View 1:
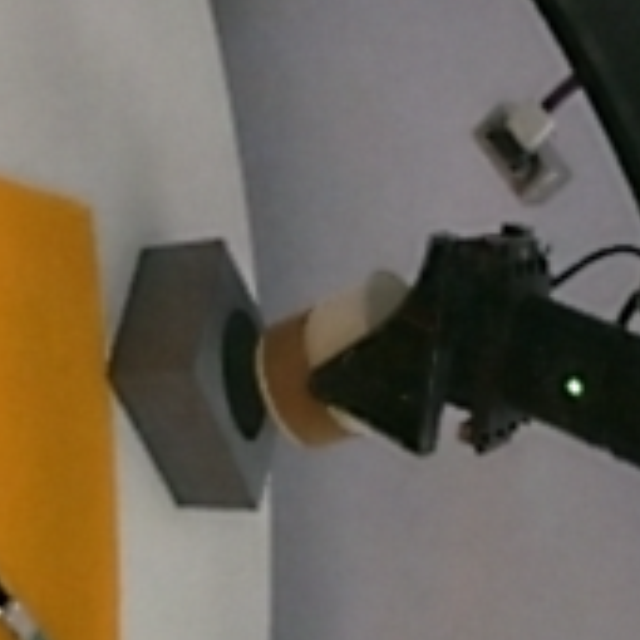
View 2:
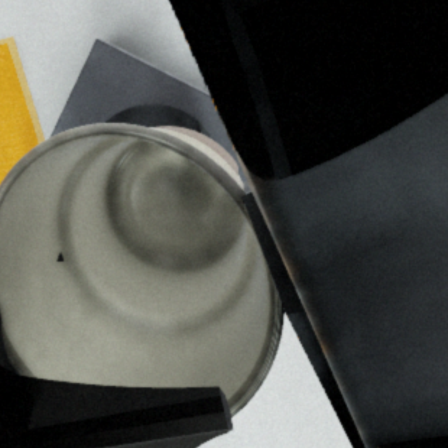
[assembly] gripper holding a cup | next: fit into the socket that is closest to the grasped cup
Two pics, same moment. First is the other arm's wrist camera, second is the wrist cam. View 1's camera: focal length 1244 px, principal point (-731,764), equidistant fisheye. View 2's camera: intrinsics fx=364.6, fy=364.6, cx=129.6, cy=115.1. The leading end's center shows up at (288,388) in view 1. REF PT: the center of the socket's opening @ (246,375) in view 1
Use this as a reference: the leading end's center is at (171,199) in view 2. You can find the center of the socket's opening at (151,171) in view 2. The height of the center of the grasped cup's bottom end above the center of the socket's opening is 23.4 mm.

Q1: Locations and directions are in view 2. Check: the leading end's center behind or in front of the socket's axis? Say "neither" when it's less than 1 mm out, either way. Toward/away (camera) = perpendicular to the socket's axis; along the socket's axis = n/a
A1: behind
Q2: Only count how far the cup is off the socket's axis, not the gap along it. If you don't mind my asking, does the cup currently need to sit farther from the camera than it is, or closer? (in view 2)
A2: closer
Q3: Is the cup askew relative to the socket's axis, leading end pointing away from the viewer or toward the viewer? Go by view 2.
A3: away
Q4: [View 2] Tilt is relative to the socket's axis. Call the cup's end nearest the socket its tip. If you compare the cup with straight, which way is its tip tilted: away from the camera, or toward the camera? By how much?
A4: Away from the camera, 13 degrees
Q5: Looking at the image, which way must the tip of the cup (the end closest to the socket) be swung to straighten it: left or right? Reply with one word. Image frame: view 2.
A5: left
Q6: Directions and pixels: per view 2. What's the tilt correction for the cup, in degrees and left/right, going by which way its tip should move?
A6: 14° left
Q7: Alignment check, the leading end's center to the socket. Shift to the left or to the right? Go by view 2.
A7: left
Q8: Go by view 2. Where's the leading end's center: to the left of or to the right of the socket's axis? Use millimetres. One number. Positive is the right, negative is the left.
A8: 6.6
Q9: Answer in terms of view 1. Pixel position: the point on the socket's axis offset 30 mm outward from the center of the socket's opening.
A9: (294,373)
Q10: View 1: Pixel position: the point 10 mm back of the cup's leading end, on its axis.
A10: (302,383)
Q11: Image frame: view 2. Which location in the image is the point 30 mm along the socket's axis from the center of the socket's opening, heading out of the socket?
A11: (155,194)
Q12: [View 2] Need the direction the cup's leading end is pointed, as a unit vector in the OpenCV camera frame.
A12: [0.28, -0.02, 0.96]
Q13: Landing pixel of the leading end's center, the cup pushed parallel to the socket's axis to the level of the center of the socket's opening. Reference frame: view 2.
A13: (167,181)
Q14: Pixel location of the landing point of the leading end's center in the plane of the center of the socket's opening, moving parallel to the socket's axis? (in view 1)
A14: (251,389)
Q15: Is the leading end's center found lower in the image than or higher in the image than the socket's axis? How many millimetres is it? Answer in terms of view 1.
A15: 7.6 mm lower
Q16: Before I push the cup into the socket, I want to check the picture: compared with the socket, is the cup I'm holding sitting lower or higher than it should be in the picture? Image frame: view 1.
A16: lower
